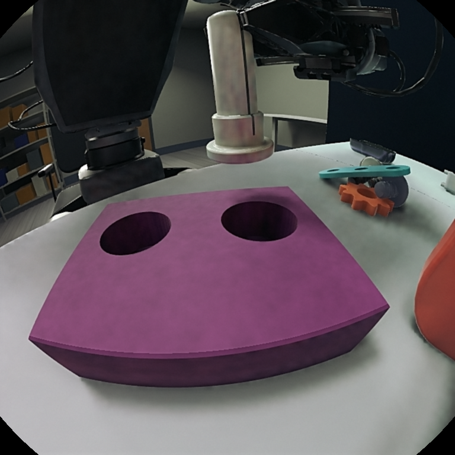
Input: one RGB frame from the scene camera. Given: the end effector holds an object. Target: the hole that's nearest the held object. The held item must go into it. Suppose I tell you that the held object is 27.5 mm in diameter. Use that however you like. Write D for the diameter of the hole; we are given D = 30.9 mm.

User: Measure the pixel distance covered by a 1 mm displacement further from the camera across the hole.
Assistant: 1.3
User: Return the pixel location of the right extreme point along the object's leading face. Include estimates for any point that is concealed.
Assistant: x=273, y=153
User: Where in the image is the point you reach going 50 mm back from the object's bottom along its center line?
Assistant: x=229, y=34
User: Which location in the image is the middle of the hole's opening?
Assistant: x=259, y=218
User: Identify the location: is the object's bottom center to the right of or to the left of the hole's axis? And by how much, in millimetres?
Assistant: left, 8.2 mm
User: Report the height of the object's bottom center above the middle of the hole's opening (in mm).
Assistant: 22.3 mm
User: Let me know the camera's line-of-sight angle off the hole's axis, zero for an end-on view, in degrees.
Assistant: 60°
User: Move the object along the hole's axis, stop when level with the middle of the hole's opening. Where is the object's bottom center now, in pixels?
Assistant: x=241, y=201
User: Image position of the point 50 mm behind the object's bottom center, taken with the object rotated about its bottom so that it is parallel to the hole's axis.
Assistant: x=237, y=38
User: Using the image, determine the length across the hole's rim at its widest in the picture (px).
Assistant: 77 px
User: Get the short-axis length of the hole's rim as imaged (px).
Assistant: 40 px
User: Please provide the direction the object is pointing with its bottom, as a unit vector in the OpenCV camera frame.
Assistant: [0.09, 0.77, 0.63]
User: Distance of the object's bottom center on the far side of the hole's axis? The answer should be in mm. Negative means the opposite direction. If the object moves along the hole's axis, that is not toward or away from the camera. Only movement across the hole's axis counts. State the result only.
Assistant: 14.2
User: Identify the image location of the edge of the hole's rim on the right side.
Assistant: x=297, y=219
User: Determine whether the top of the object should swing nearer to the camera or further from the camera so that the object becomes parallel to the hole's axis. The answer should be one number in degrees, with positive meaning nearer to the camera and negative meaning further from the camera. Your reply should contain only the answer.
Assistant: -7
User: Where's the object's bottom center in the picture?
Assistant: x=240, y=154
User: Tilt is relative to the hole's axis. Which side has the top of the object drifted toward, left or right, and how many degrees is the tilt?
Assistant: Left, 3°
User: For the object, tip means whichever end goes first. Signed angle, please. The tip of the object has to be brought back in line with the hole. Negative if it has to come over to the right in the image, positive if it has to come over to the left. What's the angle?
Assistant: 3°
